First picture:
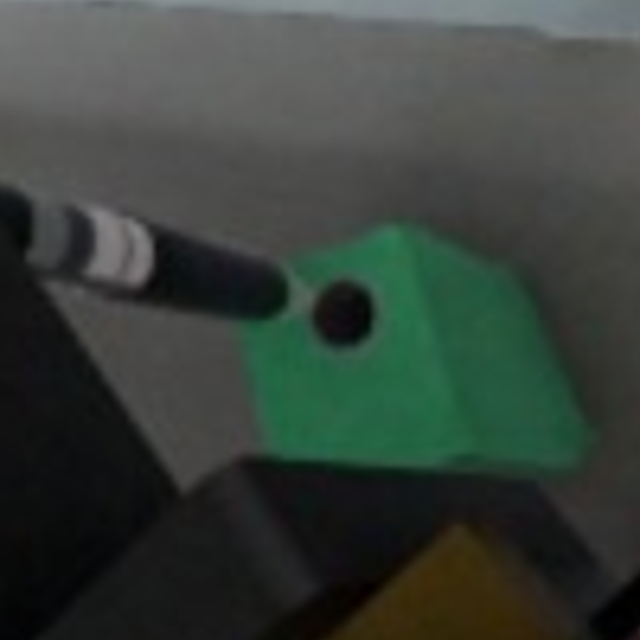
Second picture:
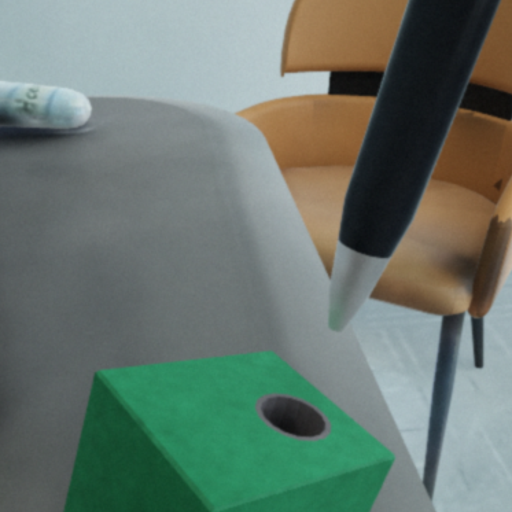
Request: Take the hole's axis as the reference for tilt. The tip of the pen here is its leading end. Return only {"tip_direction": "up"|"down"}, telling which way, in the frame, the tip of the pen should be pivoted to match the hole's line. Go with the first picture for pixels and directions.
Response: {"tip_direction": "down"}
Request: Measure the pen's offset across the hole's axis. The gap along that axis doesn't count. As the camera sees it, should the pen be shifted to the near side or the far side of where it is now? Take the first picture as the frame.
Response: the far side
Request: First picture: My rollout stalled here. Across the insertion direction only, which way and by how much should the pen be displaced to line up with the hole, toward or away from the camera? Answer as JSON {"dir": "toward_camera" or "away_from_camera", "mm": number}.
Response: {"dir": "away_from_camera", "mm": 3}
